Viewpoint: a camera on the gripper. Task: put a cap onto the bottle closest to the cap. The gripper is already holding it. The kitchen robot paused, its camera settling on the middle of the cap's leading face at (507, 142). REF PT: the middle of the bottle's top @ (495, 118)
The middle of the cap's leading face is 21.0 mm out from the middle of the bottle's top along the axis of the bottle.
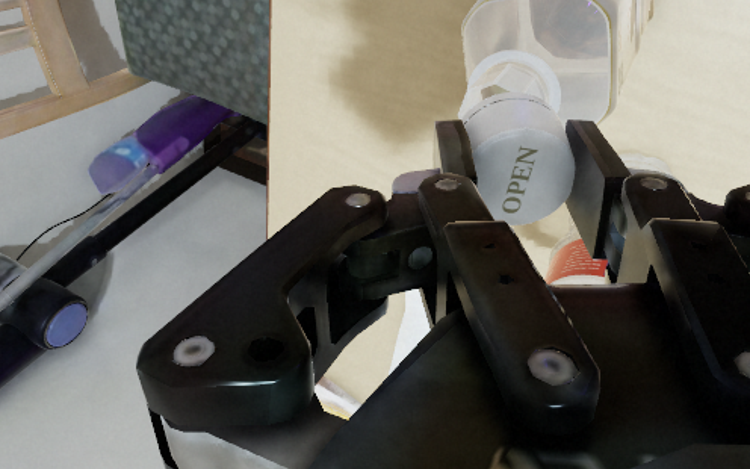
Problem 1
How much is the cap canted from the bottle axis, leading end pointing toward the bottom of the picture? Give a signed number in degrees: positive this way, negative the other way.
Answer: -1
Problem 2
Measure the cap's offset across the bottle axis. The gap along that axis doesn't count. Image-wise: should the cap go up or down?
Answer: Down
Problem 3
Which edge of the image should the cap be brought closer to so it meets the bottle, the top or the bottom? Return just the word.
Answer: bottom
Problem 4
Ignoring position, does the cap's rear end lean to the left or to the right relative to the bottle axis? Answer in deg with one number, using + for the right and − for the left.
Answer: 24
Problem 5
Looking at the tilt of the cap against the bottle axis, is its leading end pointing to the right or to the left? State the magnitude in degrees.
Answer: 24° left
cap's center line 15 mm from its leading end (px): (515, 168)
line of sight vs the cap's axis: 29°
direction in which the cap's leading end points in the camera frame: [0.02, -0.53, 0.84]
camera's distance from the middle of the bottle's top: 20.2 cm
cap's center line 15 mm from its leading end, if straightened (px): (492, 164)
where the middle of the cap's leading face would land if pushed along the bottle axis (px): (526, 114)
